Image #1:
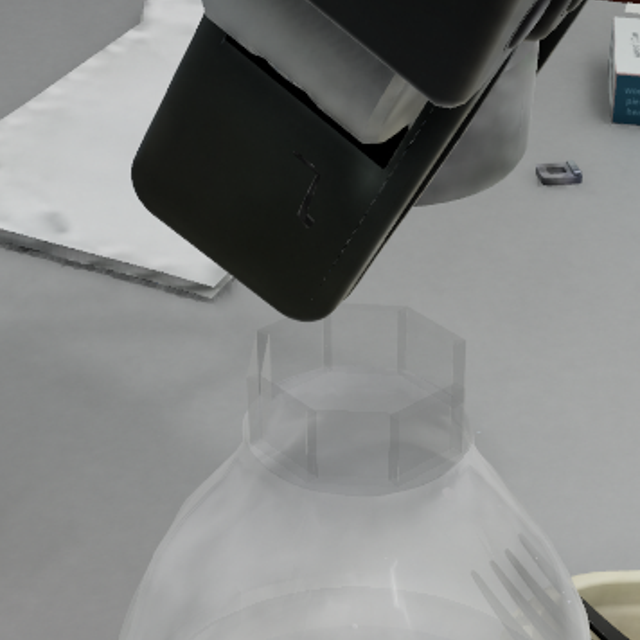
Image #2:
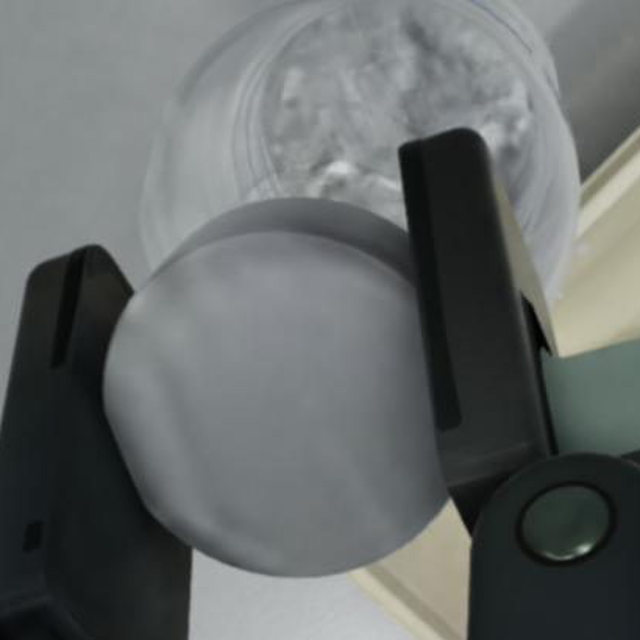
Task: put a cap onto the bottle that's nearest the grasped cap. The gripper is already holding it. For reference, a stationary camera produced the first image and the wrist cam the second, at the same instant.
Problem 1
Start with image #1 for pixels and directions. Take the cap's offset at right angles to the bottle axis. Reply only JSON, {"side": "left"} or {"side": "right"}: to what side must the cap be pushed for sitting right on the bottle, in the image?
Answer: {"side": "left"}
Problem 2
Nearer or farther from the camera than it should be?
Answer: farther
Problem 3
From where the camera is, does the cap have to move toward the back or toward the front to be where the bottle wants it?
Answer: front
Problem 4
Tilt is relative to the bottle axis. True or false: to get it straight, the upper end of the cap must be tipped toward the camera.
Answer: False
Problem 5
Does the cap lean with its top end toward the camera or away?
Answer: toward
